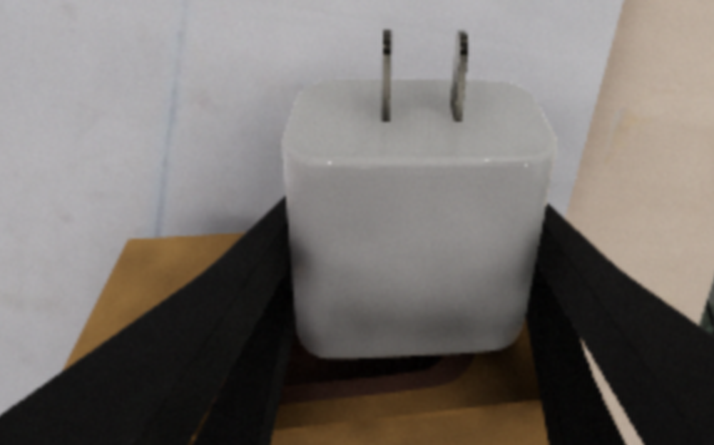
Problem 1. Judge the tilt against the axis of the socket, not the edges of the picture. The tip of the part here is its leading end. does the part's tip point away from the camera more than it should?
no
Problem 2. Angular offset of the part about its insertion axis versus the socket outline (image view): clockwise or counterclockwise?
clockwise
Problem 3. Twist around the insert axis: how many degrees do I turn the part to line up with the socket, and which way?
2.5°, counterclockwise
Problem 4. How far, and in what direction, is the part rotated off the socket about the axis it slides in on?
2.5 degrees clockwise
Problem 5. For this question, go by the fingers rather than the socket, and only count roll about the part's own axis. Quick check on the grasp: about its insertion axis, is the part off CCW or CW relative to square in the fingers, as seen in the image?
CCW
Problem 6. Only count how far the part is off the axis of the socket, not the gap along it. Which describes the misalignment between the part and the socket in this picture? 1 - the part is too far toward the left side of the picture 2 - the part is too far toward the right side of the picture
2
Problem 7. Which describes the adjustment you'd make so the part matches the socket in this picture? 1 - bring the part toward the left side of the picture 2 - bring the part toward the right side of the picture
1
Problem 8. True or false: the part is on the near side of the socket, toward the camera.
True
